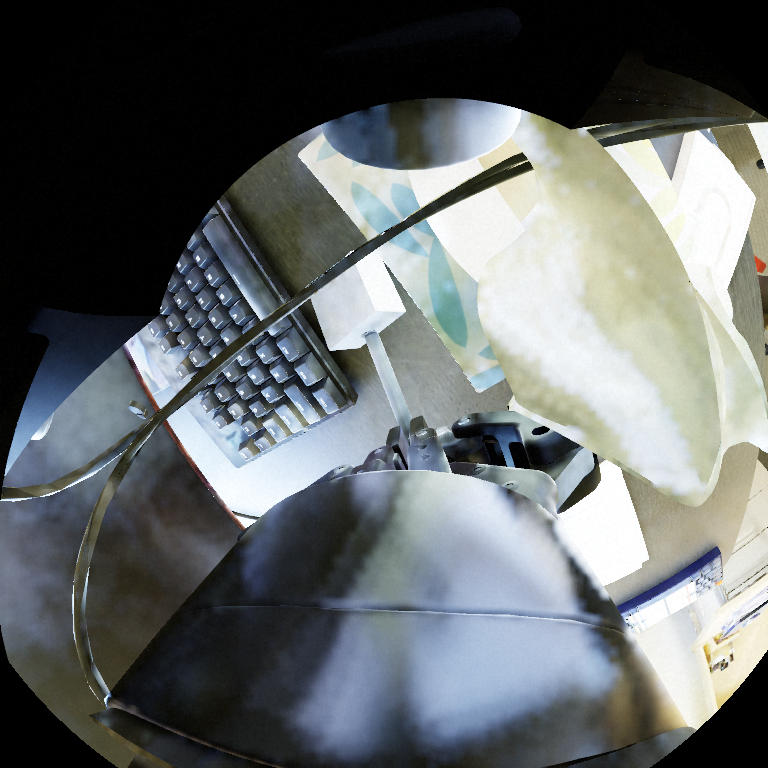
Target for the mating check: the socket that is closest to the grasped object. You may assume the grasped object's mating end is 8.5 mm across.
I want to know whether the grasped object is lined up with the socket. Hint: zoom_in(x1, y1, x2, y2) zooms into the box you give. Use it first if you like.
zoom_in(320, 280, 420, 380)
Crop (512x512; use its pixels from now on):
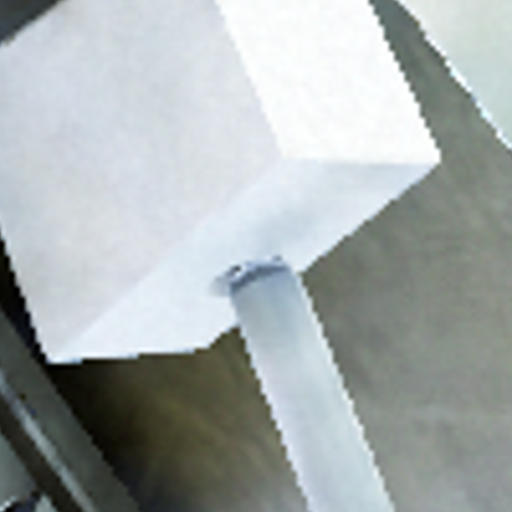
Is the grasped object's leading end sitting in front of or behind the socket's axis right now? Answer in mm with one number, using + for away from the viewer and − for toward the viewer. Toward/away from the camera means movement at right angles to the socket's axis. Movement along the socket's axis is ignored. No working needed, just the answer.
-9.0
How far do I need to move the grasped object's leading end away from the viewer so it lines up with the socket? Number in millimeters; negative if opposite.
+9.0
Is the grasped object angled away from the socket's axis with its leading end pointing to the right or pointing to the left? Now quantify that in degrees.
right, 1°
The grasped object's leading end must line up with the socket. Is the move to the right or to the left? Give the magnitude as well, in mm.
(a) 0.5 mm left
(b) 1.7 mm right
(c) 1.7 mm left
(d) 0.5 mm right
c
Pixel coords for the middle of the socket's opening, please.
(244, 277)
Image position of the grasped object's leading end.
(253, 261)
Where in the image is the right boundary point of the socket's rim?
(283, 261)
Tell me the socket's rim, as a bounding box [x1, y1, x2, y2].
[205, 256, 283, 297]
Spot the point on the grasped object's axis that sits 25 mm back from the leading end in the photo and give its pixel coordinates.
(331, 458)
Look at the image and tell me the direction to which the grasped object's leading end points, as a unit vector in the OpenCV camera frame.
[-0.36, -0.92, 0.17]
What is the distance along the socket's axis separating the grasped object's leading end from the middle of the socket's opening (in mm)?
1.8 mm
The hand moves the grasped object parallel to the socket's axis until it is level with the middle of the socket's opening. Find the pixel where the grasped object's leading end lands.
(248, 248)
